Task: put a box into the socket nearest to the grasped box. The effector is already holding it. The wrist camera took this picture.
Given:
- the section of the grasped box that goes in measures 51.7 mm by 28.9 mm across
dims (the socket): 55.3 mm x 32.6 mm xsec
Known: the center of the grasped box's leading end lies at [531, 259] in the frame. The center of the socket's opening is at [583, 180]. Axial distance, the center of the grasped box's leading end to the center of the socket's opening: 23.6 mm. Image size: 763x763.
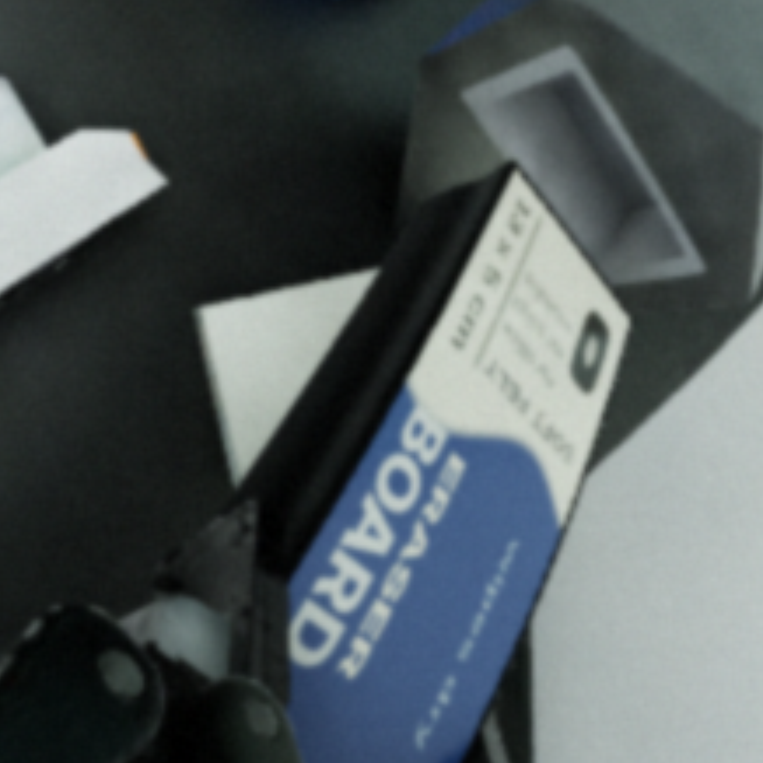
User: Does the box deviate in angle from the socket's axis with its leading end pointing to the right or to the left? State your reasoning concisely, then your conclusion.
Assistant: Leading end at [531, 259]
50 mm back along its center line: [454, 429]
If it were straight, that would be at [404, 418]
The difference has a component of 44.3 px to the right
At about 5.01 px/mm, that's 44.3 / 5.01 = 8.8 mm
Its rear end leans asin(8.8 / 50) = 10° that way, so its leading end points to the left
Final answer: left

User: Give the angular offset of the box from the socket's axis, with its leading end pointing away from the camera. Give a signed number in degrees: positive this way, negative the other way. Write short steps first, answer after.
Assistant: If it were straight, the box would be seen about 55° from end-on
It's seen about 46° from end-on
Its rear end leans 55 - 46 = 9° nearer to the camera, so its leading end points further from the camera
Final answer: 9

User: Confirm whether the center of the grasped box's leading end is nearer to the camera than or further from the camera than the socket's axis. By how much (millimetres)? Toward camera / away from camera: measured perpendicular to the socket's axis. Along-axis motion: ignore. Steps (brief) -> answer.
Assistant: Leading end at [531, 259], socket at [583, 180]
Gap along the axis ≈ 23.6 mm
Pushed straight in, it lands at [577, 197]
Its miss has a component of 17.1 px further from the camera
Scale that way ≈ 2.68 px/mm
Offset = 17.1 / 2.68 = 6.4 mm
Final answer: further, 6.4 mm

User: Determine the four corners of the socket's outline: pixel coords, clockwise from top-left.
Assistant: [478, 106], [572, 68], [688, 257], [590, 272]

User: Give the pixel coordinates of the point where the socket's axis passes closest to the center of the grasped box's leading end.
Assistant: [537, 243]
